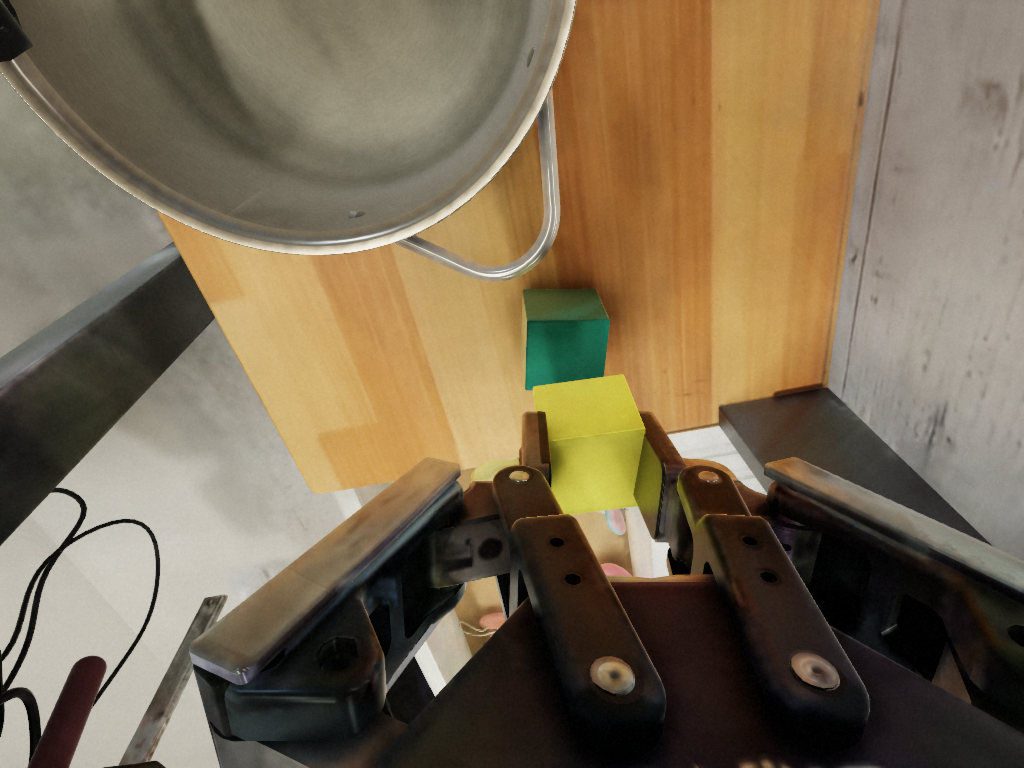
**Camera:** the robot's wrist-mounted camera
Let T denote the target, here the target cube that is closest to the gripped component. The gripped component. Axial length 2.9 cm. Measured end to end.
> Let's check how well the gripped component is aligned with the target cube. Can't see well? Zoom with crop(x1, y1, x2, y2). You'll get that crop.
crop(470, 280, 690, 500)
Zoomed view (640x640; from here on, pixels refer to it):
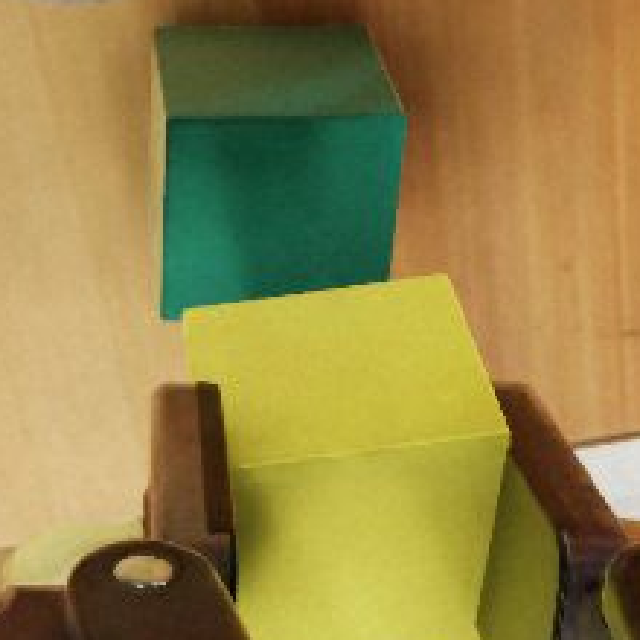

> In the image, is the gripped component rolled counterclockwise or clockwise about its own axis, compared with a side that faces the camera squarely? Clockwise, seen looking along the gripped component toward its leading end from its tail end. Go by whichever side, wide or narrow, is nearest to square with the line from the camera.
Clockwise

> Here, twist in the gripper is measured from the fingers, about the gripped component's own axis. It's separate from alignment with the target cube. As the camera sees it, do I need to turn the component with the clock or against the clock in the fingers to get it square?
with

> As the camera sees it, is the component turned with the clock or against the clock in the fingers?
against

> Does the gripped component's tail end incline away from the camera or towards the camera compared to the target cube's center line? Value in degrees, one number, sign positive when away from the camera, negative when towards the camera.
-1

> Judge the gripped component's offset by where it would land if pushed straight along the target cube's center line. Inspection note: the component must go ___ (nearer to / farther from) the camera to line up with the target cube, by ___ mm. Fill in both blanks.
Nearer to, 8 mm

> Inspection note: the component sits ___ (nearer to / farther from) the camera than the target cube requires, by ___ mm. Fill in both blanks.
Farther from, 8 mm

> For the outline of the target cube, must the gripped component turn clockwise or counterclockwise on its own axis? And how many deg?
Clockwise, 9°

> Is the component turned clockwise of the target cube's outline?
No.

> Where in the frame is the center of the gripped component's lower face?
[323, 396]

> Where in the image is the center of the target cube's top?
[280, 224]

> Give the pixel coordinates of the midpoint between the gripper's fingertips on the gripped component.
[333, 452]

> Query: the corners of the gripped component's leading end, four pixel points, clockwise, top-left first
[181, 307], [447, 270], [455, 479], [210, 511]

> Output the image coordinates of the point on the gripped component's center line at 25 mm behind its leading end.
[358, 541]

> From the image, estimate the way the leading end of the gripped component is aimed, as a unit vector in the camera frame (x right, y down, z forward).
[-0.03, -0.53, 0.85]

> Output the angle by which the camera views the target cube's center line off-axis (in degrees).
30°

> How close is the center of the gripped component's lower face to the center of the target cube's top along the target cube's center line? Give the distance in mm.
27 mm

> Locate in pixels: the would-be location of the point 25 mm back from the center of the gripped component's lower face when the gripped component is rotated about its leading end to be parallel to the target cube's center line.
[360, 542]

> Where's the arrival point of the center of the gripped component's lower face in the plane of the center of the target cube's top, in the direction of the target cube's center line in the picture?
[292, 274]

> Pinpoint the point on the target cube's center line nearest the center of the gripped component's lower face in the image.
[310, 343]

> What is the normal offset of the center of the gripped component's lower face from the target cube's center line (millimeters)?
8 mm

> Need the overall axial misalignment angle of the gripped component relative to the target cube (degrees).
1°
